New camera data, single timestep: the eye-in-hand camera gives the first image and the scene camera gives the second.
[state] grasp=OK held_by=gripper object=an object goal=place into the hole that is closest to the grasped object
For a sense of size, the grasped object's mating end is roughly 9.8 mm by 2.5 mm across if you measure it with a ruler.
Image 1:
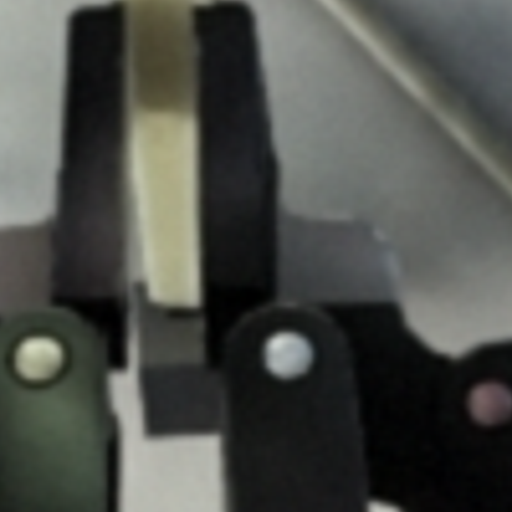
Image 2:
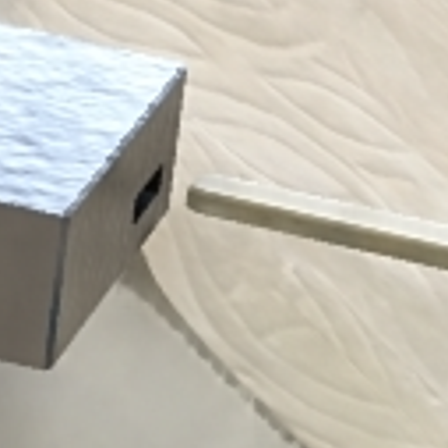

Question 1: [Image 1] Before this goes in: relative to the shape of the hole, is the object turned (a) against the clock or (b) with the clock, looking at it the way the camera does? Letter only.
b
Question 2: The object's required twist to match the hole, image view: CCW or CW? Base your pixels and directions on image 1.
CCW
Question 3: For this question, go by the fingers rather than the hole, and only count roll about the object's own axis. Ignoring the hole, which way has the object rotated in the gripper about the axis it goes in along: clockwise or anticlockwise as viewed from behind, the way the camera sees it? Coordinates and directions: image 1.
clockwise
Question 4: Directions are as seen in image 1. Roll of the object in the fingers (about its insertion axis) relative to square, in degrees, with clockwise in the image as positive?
8.0°
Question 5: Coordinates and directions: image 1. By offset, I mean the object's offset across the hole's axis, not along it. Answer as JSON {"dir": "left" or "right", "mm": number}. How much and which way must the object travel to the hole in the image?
{"dir": "right", "mm": 3.5}
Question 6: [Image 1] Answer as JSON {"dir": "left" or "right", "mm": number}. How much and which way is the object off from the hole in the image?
{"dir": "left", "mm": 3.5}
